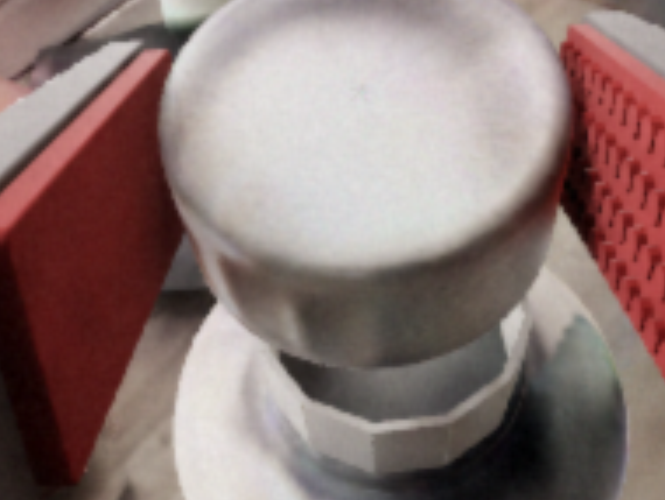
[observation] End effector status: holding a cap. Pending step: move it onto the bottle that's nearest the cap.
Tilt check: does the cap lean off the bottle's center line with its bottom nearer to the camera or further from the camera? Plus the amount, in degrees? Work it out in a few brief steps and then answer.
If it were straight, the cap would be seen about 39° from end-on
It's seen about 35° from end-on
Its upper end leans 39 - 35 = 4° nearer to the camera, so its bottom points further from the camera
Answer: Further, 4°
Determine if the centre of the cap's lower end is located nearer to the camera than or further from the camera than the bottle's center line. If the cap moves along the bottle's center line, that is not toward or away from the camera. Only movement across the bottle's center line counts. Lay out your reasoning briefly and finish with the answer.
Bottom at (369, 207), bottle at (390, 305)
Gap along the axis ≈ 19.0 mm
Pushed straight on, it lands at (373, 285)
Its miss has a component of 20.2 px further from the camera
Scale that way ≈ 5.46 px/mm
Offset = 20.2 / 5.46 = 3.7 mm
Answer: Further
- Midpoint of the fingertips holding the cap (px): (365, 123)
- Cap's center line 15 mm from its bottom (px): (366, 134)
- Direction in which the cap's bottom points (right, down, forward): [0.08, 0.45, 0.89]
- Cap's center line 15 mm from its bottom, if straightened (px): (364, 126)
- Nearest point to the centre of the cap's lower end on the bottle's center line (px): (389, 228)
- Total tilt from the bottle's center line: 5°
